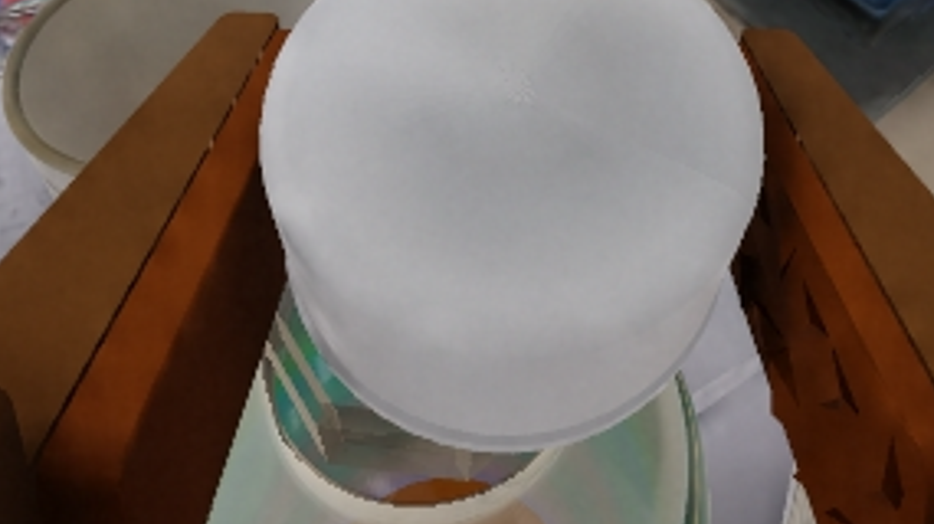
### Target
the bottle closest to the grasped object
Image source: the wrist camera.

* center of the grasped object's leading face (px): [508, 212]
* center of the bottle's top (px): [428, 260]
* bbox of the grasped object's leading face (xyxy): [289, 42, 720, 455]
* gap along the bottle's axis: 4.2 mm
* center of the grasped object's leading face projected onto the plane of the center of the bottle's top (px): [505, 242]
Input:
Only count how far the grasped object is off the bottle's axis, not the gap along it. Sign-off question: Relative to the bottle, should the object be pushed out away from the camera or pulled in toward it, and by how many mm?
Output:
In toward the camera, 1.4 mm
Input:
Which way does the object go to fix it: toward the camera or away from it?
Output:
Toward the camera, 1.4 mm.
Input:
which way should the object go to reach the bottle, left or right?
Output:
left
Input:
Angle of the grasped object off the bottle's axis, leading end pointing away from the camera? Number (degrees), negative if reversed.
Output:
+4
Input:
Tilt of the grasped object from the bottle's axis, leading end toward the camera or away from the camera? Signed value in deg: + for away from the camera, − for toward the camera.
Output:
+4
